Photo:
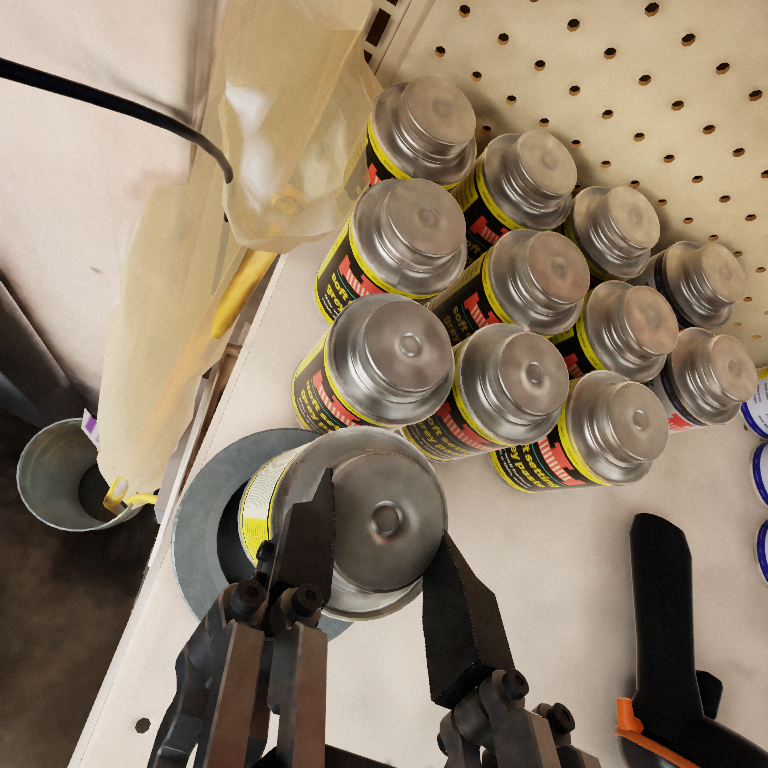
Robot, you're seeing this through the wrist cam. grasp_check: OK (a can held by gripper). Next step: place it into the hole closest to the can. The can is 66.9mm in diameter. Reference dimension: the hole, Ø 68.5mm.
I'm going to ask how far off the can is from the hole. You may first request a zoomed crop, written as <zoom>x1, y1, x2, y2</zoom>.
<zoom>180, 310, 540, 670</zoom>
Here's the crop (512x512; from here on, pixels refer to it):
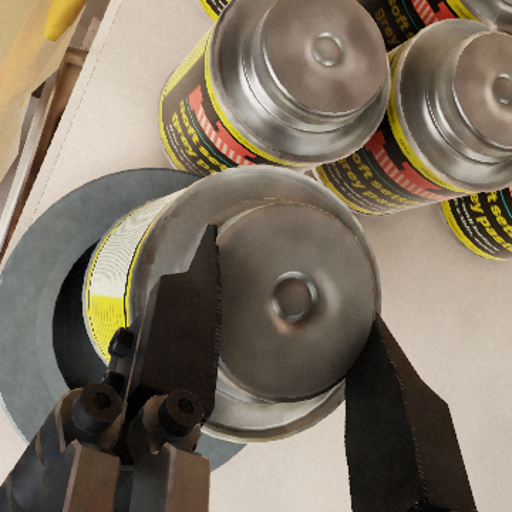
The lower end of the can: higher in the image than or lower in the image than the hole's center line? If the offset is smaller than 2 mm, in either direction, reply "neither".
Higher
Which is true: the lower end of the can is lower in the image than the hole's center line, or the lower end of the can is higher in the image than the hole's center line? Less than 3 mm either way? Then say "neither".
Higher
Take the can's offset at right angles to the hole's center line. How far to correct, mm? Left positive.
7.3 mm
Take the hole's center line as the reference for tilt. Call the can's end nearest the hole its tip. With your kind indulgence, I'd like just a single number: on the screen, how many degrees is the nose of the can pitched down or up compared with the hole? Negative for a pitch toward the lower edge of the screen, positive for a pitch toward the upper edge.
+2.2°
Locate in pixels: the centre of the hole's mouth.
(156, 320)
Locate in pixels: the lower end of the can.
(180, 292)
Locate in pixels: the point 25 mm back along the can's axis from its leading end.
(201, 293)
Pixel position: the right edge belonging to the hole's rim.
(250, 320)
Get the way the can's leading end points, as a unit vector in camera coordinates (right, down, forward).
[-0.40, 0.21, 0.89]
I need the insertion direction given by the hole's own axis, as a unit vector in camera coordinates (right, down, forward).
[-0.39, 0.25, 0.89]
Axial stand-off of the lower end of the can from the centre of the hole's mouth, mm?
Hard to tell from nearly end-on: about 0 to 13 mm. A side view would settle it.
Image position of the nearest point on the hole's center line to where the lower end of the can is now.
(158, 320)
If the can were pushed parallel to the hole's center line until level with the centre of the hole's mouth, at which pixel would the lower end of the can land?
(178, 292)
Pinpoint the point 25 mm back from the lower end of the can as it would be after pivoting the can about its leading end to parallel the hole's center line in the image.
(200, 290)
